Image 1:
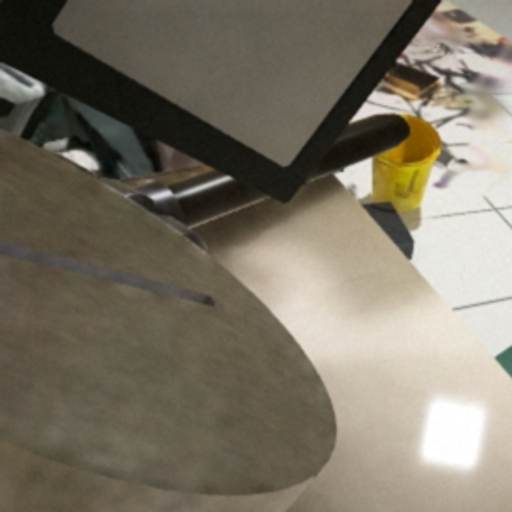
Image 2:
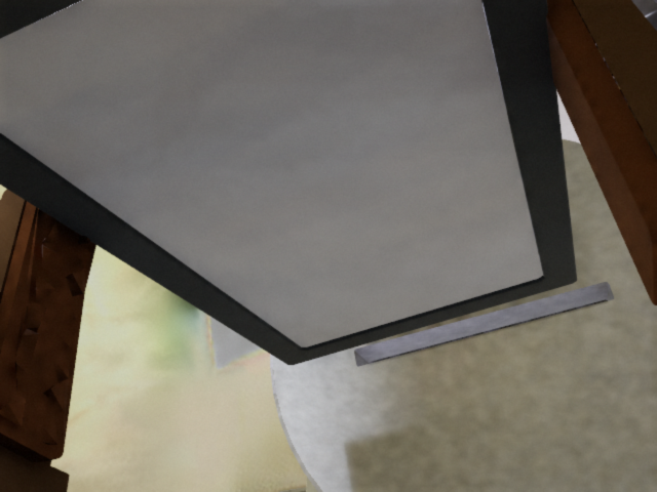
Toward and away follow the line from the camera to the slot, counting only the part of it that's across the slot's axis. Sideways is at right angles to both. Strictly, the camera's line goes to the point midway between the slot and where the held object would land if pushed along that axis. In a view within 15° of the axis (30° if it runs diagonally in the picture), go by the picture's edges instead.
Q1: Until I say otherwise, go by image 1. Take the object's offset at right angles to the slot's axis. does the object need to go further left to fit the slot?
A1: no
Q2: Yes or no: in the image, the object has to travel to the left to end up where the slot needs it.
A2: No
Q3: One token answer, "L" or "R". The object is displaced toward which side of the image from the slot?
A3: L
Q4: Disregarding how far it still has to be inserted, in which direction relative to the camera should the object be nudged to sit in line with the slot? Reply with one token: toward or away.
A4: away
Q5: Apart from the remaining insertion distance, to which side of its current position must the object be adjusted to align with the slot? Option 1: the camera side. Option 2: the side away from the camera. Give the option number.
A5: 2
